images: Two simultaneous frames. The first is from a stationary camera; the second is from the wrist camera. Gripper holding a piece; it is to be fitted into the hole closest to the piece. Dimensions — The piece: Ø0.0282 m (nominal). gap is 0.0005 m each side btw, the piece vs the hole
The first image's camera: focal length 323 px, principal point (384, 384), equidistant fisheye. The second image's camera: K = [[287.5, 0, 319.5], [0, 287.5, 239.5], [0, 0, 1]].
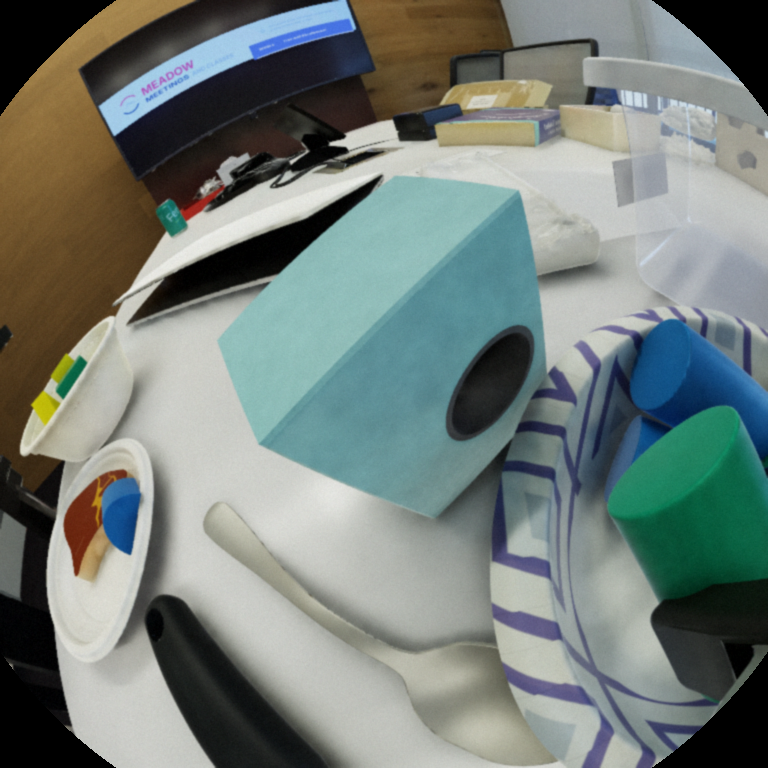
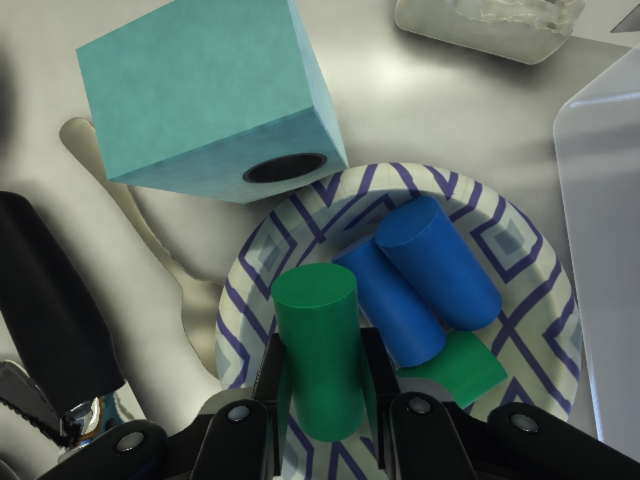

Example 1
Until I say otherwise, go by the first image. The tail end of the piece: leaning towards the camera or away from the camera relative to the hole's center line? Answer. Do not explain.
Away
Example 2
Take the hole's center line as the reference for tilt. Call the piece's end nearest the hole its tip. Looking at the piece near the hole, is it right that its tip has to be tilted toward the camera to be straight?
No
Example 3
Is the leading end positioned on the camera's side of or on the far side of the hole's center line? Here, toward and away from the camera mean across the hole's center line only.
Camera's side
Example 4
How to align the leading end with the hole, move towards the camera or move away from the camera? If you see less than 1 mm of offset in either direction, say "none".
Away
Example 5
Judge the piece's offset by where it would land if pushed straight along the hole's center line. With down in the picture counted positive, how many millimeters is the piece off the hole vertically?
-9 mm
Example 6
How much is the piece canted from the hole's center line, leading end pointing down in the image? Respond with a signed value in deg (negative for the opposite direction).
-18
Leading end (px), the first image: (670, 458)
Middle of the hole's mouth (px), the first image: (494, 386)
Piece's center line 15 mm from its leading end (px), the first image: (704, 522)
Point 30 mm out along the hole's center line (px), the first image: (593, 460)
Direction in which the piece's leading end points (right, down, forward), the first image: [-0.53, -0.77, 0.34]
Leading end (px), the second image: (313, 281)
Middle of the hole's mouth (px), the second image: (285, 169)
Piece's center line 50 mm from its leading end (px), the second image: (328, 392)
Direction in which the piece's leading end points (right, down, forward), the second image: [-0.11, -0.92, -0.37]
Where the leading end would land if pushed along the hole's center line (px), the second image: (282, 157)
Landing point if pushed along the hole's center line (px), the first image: (494, 339)
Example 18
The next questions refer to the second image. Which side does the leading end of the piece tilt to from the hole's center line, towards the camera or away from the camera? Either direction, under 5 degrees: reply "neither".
Towards
